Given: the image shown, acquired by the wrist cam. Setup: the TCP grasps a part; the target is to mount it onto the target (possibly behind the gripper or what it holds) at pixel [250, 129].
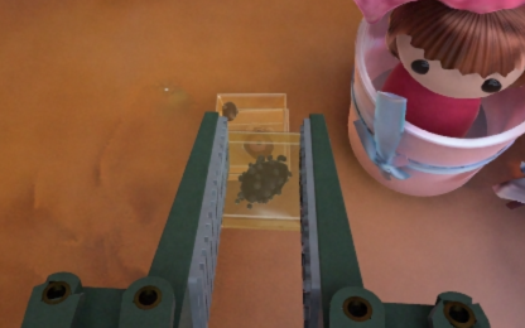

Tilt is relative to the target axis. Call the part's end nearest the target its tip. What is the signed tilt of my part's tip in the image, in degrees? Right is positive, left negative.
-3°
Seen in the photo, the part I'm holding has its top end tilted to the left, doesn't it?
No
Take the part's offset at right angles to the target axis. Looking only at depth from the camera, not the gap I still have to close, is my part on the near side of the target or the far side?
It's on the near side.
